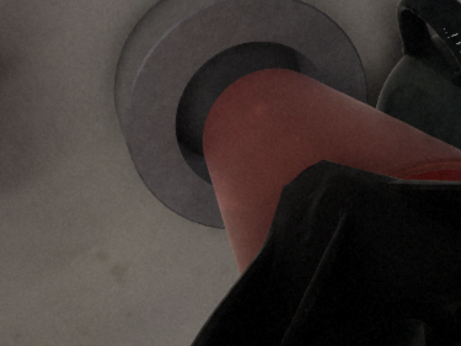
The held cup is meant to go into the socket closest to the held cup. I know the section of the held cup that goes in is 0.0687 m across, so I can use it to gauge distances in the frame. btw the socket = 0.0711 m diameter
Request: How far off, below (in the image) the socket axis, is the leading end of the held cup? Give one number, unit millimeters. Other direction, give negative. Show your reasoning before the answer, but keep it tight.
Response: Leading end at x=269, y=133, socket at x=257, y=120
Gap along the axis ≈ 2.3 mm
Pushed straight in, it lands at x=267, y=131
Its miss has a component of 12.2 px toward the bottom of the picture
Scale that way ≈ 2.07 px/mm
Offset = 12.2 / 2.07 = 5.9 mm
Answer: 5.9

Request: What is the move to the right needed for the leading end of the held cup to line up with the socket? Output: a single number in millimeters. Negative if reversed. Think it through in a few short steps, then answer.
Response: Leading end at x=269, y=133, socket at x=257, y=120
Gap along the axis ≈ 2.3 mm
Pushed straight in, it lands at x=267, y=131
Its miss has a component of 9.9 px to the right
Scale that way ≈ 2.18 px/mm
Offset = 9.9 / 2.18 = 4.5 mm
Answer: -4.5

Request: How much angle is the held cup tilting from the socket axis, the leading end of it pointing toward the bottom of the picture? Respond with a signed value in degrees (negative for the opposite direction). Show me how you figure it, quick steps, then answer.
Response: Leading end at x=269, y=133
30 mm back along its center line: x=292, y=160
If it were straight, that would be at x=292, y=160
The difference has a component of 0.4 px toward the top of the picture
At about 2.2 px/mm, that's 0.4 / 2.2 = 0.2 mm
Its tail end leans asin(0.2 / 30) = 0° that way
Answer: 0
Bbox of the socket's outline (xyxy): [175, 41, 330, 192]
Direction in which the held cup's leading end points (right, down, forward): [-0.41, -0.41, 0.81]
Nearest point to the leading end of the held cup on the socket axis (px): x=258, y=122
